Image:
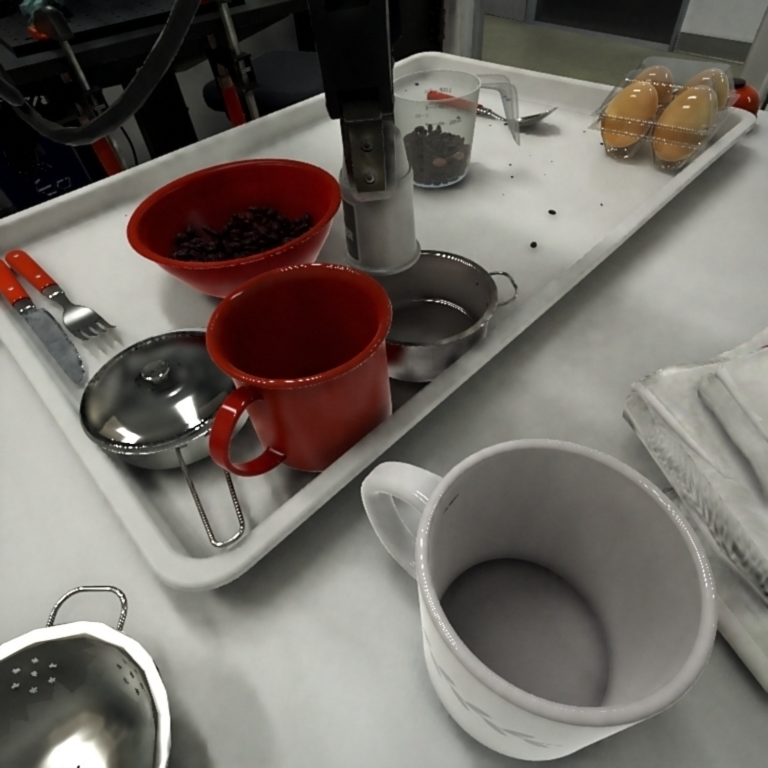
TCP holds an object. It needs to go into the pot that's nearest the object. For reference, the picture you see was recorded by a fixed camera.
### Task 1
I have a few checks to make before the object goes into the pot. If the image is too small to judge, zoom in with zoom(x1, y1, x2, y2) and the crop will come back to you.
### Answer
zoom(80, 120, 500, 540)
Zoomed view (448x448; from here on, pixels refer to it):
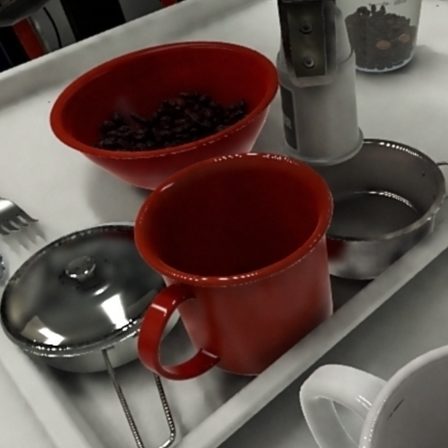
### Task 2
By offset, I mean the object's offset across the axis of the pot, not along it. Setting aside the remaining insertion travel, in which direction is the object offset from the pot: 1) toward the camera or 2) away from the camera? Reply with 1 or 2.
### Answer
2
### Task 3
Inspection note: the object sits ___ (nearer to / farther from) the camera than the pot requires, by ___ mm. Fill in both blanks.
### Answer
Farther from, 3.8 mm
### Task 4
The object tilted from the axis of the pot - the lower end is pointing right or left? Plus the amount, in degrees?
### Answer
0 degrees
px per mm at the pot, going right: 1.7
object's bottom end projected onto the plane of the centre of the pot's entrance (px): (326, 183)
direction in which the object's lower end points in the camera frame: [0.07, 0.66, 0.75]
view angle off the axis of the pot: 53 degrees
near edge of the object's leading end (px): (322, 167)
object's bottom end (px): (322, 142)
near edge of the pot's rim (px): (366, 236)
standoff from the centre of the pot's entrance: 28.3 mm
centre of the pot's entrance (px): (361, 184)
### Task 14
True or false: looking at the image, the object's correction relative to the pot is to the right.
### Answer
True
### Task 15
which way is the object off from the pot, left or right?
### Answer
left
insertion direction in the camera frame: [0.08, 0.67, 0.74]
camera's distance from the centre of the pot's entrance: 31.7 cm
